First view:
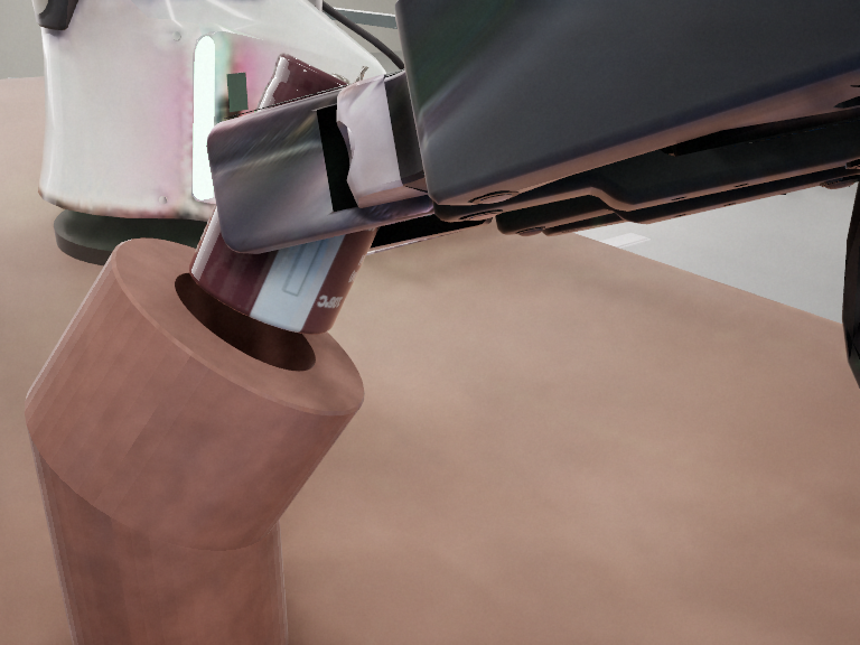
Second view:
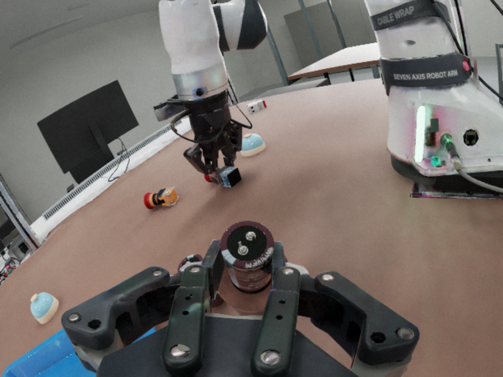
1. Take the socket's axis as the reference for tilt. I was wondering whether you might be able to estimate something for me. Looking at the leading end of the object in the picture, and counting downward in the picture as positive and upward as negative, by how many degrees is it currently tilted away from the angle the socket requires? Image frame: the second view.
+9°
